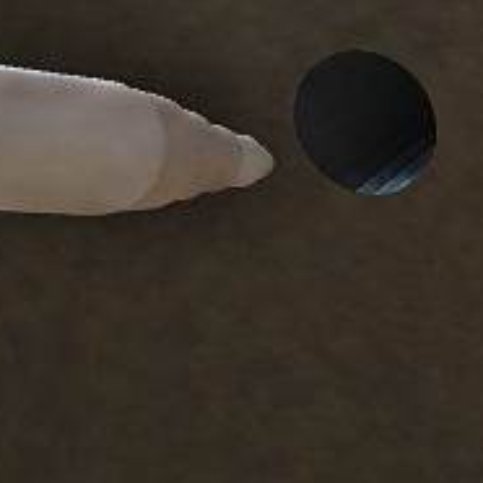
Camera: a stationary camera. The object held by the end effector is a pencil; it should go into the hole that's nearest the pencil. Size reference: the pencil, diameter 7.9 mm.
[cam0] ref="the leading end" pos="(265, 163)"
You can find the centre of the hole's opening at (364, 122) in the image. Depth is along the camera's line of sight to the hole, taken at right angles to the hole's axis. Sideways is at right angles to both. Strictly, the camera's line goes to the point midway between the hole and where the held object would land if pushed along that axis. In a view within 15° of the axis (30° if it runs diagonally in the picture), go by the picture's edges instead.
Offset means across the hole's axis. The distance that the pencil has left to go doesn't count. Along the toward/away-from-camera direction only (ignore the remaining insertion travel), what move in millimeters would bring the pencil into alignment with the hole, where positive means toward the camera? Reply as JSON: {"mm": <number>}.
{"mm": 6.3}

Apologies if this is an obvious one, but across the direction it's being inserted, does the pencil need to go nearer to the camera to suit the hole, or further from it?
nearer
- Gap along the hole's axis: 2.5 mm
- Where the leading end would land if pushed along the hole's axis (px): (282, 151)

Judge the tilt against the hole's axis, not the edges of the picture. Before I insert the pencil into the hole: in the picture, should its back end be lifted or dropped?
Dropped

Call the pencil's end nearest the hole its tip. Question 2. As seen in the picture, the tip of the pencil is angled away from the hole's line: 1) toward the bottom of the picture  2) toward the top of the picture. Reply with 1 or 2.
1
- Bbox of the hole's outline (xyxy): [294, 49, 436, 194]
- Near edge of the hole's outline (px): (420, 83)
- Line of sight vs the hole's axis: 31°
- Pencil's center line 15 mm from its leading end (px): (130, 150)
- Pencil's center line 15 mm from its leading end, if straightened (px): (151, 244)
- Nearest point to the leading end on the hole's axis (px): (348, 134)
